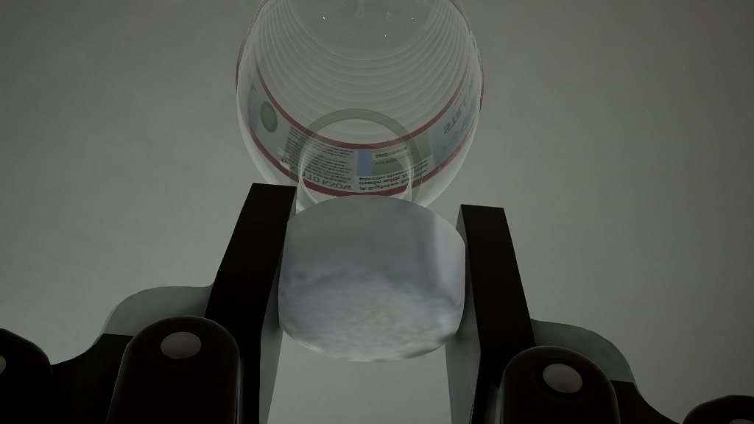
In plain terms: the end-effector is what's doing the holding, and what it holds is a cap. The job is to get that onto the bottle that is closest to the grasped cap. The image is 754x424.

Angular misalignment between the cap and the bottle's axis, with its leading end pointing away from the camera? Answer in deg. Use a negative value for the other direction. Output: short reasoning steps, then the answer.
If it were straight, the cap would be seen about 32° from end-on
It's seen about 54° from end-on
Its back end leans 54 - 32 = 22° away from the camera, so its leading end points towards the camera
Answer: -22

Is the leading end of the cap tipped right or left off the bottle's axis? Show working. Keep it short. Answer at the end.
Leading end at (371, 253)
10 mm back along its center line: (367, 310)
If it were straight, that would be at (371, 291)
The difference has a component of 2.5 px left
At about 7.11 px/mm, that's 2.5 / 7.11 = 0.4 mm
Its back end leans asin(0.4 / 10) = 2° that way, so its leading end points right
Answer: Right

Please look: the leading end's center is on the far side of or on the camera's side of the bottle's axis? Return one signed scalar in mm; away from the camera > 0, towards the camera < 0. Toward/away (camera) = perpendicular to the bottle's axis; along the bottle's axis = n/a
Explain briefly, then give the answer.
Leading end at (371, 253), bottle at (354, 195)
Gap along the axis ≈ 36.2 mm
Pushed straight on, it lands at (372, 152)
Its miss has a component of 43.8 px towards the camera
Scale that way ≈ 4.64 px/mm
Offset = 43.8 / 4.64 = 9.4 mm
Answer: -9.4
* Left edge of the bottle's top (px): (296, 193)
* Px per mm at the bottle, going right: 5.1
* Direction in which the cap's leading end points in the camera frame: [0.05, -0.78, 0.62]
